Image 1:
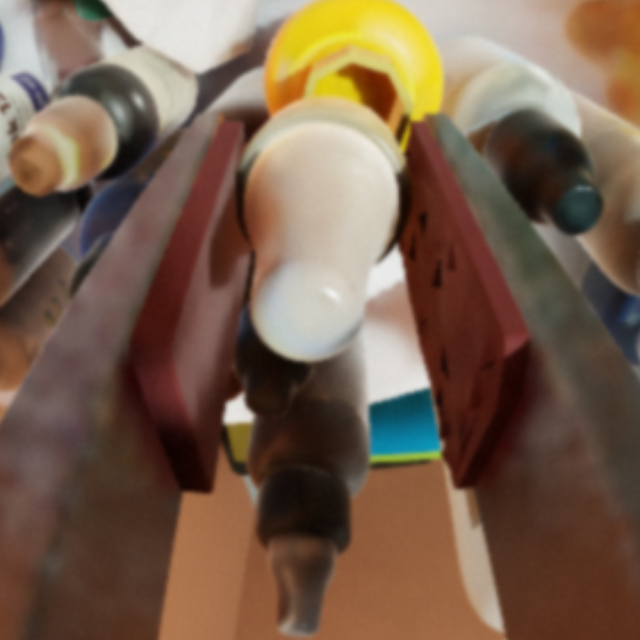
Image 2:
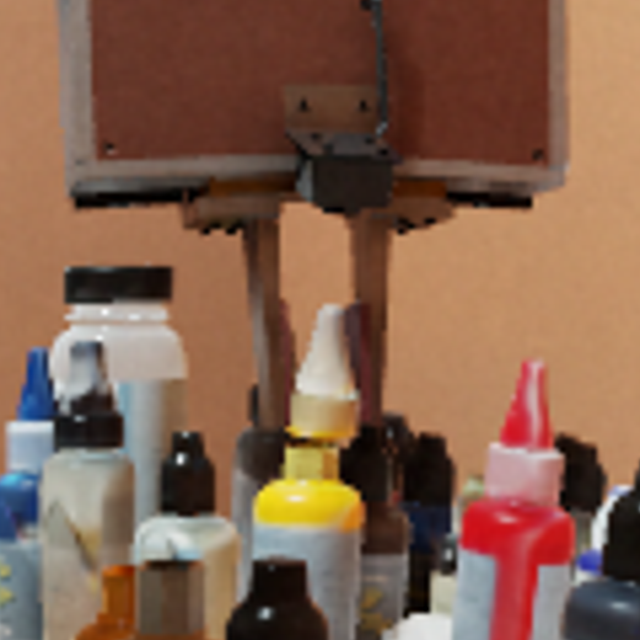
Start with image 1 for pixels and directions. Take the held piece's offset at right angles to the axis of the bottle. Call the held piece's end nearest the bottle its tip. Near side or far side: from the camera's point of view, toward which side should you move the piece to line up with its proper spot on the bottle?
Near side
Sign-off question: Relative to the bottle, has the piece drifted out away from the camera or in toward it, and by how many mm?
Out away from the camera, 8.3 mm
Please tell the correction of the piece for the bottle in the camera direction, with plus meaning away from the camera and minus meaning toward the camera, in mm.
-8.3 mm
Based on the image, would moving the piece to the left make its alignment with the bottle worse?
Yes
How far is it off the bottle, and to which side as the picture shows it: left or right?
4.2 mm to the left
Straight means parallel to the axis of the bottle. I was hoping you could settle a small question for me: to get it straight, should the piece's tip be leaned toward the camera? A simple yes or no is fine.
Yes
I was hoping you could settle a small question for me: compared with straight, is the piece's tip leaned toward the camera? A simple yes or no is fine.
No
